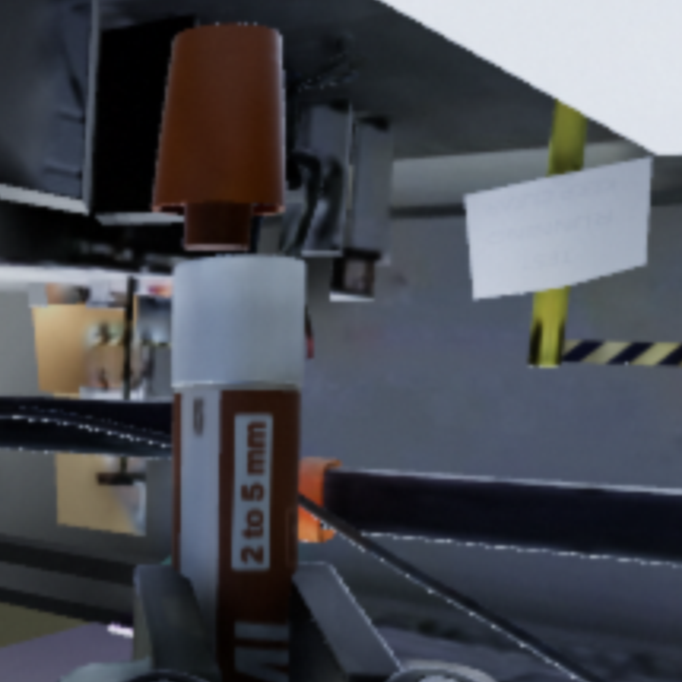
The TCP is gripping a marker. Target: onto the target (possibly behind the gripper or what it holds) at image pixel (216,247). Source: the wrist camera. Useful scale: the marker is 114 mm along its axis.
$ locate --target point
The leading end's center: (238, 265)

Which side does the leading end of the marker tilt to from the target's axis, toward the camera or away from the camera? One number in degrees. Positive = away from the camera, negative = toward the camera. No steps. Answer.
5

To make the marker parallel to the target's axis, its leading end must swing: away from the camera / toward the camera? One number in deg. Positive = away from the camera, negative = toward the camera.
-5

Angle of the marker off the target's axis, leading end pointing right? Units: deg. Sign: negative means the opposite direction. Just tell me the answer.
-2

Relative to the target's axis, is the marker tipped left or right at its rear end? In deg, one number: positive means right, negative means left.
2

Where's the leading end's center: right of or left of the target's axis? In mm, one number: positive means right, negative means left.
3.2

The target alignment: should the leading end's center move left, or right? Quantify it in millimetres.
Left, 3.2 mm

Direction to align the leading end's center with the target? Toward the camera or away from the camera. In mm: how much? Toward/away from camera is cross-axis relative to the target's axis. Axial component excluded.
Hard to tell from this view: somewhere between 12.0 mm toward and 10.0 mm away. I'd look again from closer, or from another side.
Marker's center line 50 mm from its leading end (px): (232, 625)
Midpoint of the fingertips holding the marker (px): (227, 628)
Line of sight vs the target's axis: 85 deg
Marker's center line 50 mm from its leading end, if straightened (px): (220, 620)
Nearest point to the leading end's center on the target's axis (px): (215, 267)
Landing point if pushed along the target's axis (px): (239, 244)
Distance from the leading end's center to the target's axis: 5.9 mm
